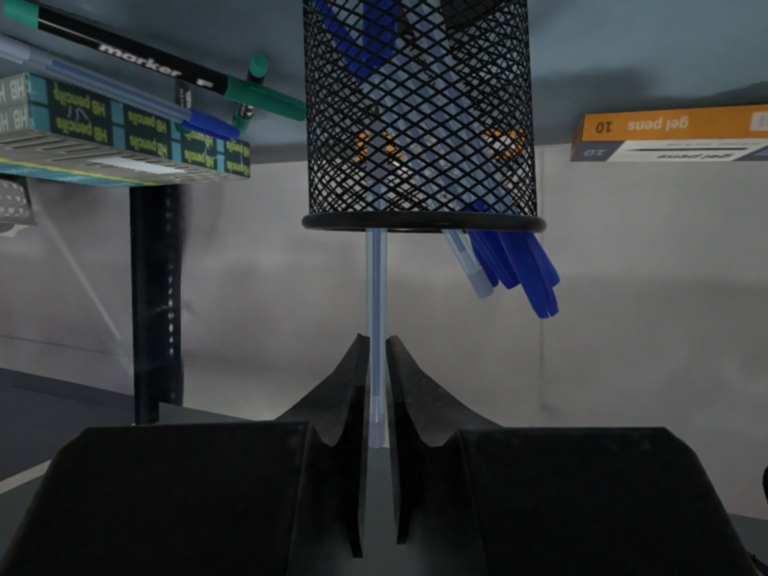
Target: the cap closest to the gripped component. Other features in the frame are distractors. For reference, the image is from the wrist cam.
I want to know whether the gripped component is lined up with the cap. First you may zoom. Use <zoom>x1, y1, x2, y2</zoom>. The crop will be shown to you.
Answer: <zoom>270, 20, 440, 190</zoom>
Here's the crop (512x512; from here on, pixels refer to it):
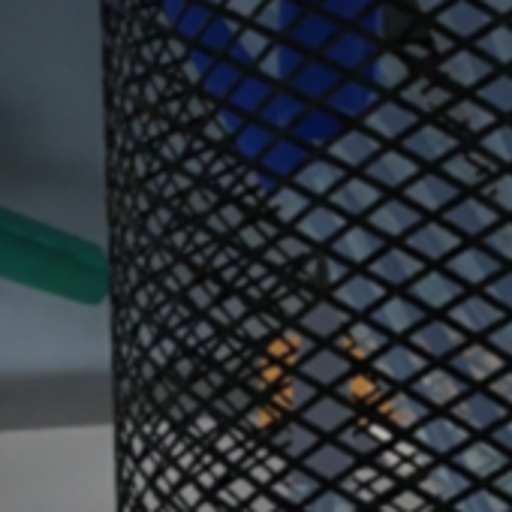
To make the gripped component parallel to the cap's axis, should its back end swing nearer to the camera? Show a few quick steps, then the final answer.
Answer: If it were straight, the gripped component would be seen about 72° from end-on
It's seen about 79° from end-on
Its back end leans 79 - 72 = 7° further from the camera, so its leading end points nearer to the camera
Answer: Yes
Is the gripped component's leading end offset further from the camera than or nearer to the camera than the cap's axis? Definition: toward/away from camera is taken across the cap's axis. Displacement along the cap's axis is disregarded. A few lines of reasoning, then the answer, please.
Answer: Leading end at (322, 244), cap at (320, 125)
Gap along the axis ≈ 13.6 mm
Pushed straight in, it lands at (324, 109)
Its miss has a component of 15.7 px nearer to the camera
Scale that way ≈ 4.15 px/mm
Offset = 15.7 / 4.15 = 3.8 mm
Answer: Nearer
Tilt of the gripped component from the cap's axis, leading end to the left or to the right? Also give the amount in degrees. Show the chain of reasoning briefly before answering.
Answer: Leading end at (322, 244)
20 mm back along its center line: (321, 439)
If it were straight, that would be at (319, 436)
The difference has a component of 2.4 px to the right
At about 9.06 px/mm, that's 2.4 / 9.06 = 0.3 mm
Its back end leans asin(0.3 / 20) = 1° that way, so its leading end points to the left
Answer: Left, 1°
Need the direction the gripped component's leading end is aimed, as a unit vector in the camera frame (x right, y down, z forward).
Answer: [0.01, -0.97, -0.25]
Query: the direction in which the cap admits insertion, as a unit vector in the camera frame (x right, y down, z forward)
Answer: [0.02, -0.99, -0.12]
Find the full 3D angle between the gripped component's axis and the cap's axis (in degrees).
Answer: 7°
